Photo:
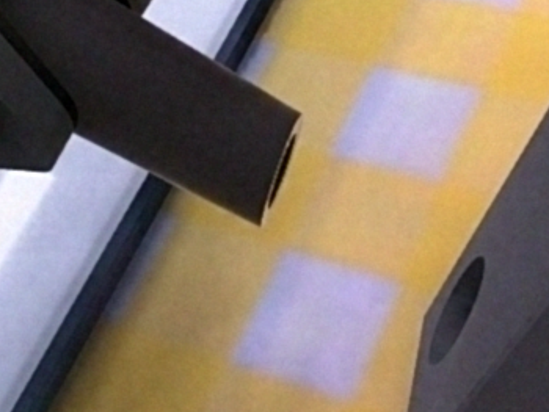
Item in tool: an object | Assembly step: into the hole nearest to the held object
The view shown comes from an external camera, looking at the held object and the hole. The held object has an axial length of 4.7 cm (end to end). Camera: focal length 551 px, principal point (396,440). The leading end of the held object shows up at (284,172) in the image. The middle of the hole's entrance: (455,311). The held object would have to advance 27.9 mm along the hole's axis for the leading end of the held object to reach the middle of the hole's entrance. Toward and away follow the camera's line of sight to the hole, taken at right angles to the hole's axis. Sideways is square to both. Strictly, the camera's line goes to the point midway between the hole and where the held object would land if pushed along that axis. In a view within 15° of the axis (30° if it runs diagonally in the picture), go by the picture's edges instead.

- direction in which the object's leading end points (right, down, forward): [0.88, 0.36, 0.31]
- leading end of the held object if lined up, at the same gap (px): (264,221)
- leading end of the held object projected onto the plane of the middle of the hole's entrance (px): (472,265)
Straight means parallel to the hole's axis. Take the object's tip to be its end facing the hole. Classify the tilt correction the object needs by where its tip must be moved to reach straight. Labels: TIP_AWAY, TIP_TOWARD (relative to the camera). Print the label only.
TIP_TOWARD
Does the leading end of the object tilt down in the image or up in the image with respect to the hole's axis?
down
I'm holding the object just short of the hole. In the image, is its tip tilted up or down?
Down
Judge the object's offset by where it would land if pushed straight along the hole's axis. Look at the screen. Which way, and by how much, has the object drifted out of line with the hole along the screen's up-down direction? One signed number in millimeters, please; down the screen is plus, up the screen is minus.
-6.6 mm
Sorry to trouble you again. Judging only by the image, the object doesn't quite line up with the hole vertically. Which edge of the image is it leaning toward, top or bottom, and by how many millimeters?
Top, 6.6 mm
